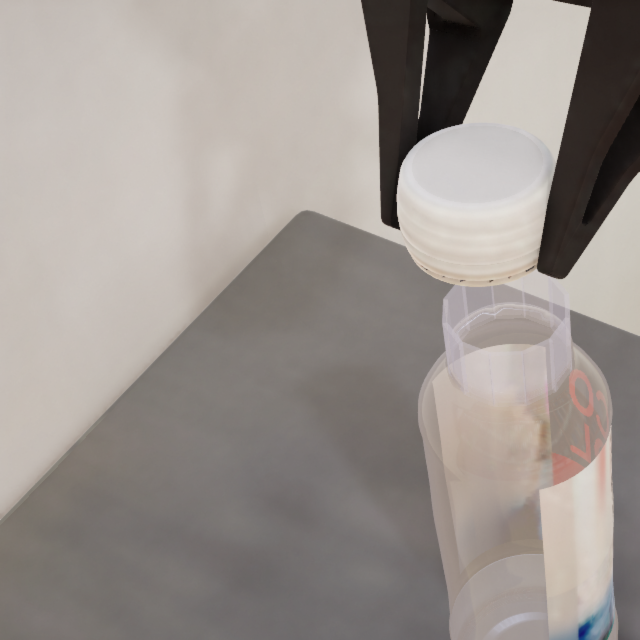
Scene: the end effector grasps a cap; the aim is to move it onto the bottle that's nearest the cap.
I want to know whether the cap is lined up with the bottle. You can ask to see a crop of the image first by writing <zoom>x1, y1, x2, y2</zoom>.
<zoom>300, 110, 640, 450</zoom>
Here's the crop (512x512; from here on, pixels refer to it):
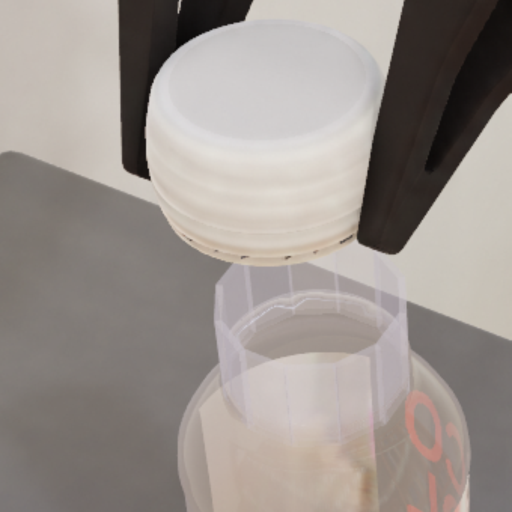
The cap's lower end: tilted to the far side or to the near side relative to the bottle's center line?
near side
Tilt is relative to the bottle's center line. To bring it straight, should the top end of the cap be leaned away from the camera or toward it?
Lean it 4.5 degrees toward the camera.
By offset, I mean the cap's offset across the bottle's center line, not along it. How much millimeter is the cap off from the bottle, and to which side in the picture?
5 mm to the left
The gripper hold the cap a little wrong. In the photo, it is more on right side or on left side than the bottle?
Left side
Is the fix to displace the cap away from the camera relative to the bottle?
Yes
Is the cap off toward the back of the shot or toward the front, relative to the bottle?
Toward the front
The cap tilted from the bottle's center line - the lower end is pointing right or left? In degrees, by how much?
left, 2.0°
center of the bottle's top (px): [309, 298]
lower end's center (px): [272, 195]
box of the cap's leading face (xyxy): [162, 128, 383, 267]
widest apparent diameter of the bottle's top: 193 px
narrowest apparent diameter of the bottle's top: 138 px
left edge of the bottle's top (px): [212, 307]
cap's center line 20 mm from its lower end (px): [267, 102]
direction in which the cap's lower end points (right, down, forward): [0.11, 0.74, 0.66]
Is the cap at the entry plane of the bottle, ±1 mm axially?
no
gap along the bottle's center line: 31 mm
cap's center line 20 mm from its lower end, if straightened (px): [264, 108]
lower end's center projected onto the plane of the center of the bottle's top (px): [284, 318]
